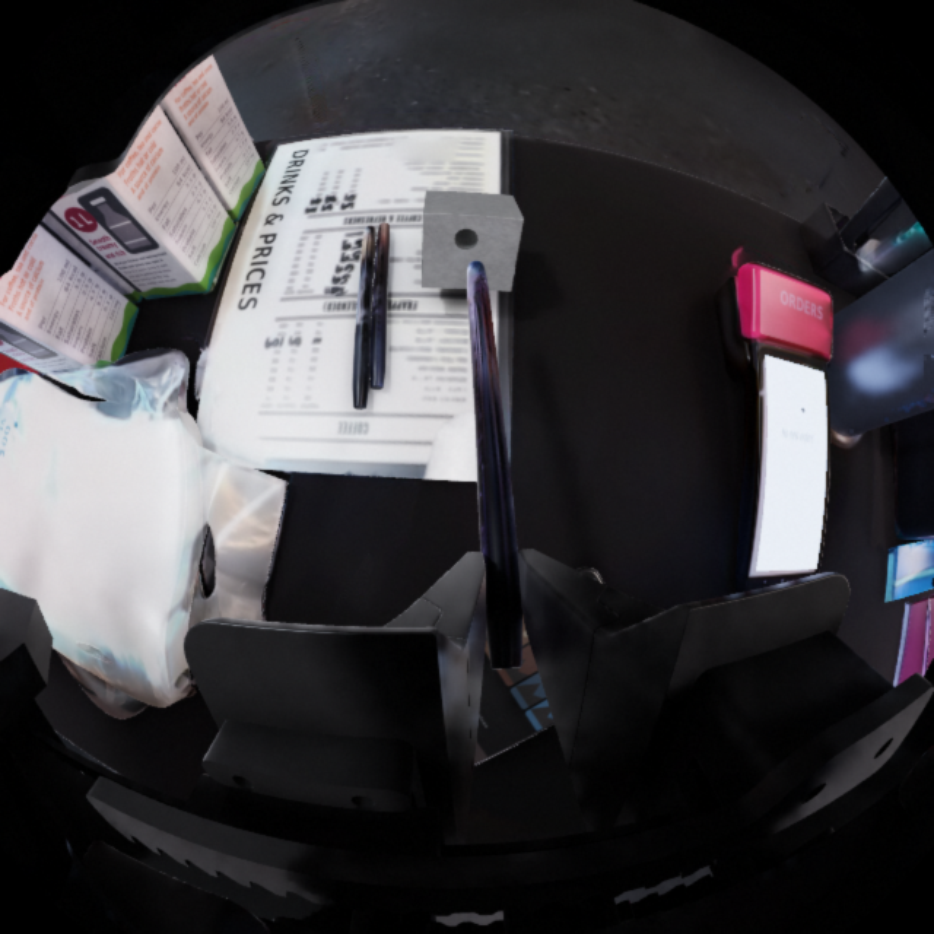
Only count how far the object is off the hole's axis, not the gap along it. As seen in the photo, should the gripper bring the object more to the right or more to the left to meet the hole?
It should bring it more to the left.

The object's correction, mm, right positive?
-3.0 mm

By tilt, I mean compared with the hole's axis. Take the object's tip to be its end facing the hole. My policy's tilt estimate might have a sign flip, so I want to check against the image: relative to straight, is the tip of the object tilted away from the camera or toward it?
The tip is tilted toward the camera.

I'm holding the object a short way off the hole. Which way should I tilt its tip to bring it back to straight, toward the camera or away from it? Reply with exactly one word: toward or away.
away
